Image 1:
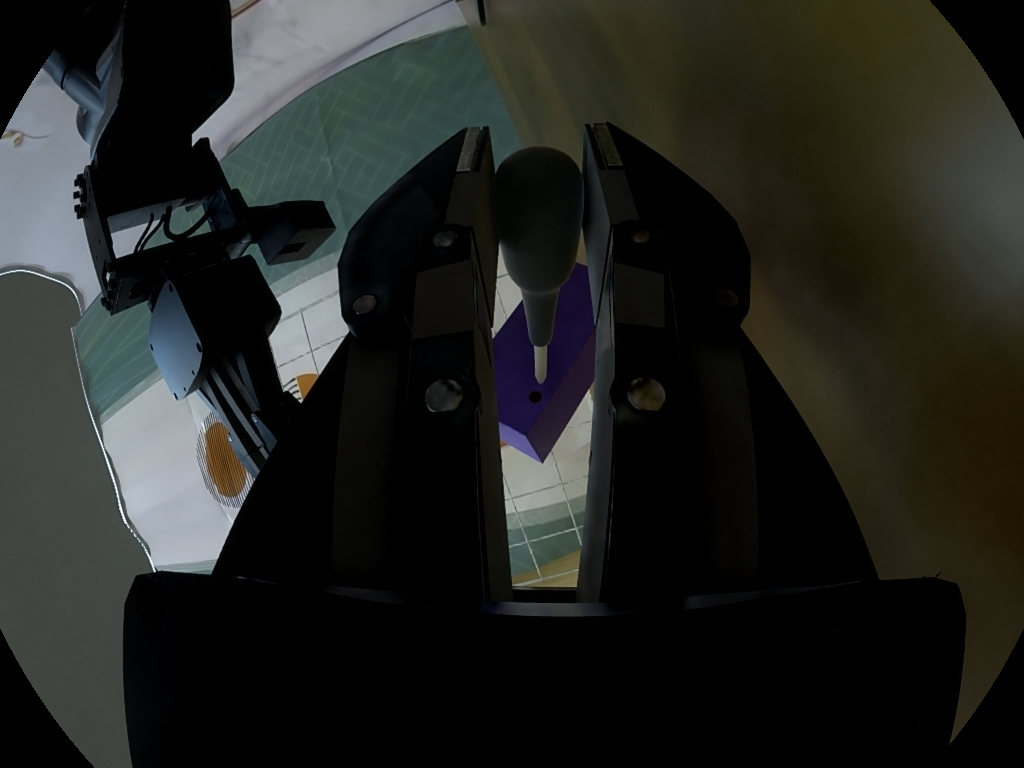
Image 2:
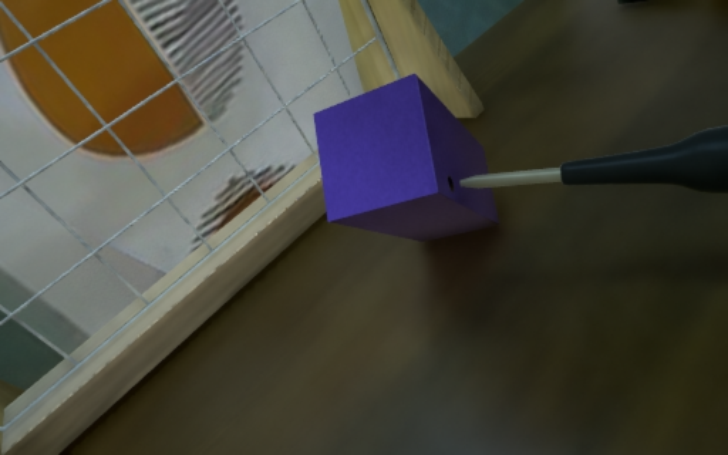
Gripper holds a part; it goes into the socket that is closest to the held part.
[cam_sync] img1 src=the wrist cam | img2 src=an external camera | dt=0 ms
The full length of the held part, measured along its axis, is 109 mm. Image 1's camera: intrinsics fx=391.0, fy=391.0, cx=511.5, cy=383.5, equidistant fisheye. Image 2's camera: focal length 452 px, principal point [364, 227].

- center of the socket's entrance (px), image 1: [535, 396]
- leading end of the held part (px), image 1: [540, 381]
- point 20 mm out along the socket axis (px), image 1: [525, 375]
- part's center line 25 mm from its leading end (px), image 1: [540, 352]
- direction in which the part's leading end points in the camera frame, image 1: [0.07, 0.44, 0.90]
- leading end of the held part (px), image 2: [460, 183]
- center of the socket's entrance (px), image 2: [451, 183]
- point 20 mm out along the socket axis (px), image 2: [507, 168]
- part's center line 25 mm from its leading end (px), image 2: [532, 176]
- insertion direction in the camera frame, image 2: [-0.87, 0.22, 0.44]
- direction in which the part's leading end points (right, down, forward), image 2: [-0.91, 0.05, 0.41]
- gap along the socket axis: 2 mm
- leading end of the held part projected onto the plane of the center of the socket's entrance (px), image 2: [456, 184]
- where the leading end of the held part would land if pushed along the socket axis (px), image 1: [541, 383]
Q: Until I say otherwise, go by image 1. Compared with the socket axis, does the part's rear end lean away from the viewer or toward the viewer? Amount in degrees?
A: 5 degrees toward
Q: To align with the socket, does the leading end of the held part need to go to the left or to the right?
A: left
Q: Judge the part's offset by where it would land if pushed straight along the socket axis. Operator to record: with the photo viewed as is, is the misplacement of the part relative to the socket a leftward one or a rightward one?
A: Rightward
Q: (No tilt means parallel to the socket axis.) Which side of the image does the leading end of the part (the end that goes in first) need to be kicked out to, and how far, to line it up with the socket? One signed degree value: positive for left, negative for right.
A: -9°
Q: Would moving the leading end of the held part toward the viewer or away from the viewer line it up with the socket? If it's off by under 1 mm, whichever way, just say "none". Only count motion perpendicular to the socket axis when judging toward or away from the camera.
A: toward
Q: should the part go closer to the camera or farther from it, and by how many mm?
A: closer to the camera, 5 mm
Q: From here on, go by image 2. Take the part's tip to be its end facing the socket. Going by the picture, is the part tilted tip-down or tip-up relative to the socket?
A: tip-up
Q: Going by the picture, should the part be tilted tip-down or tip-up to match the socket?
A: tip-down
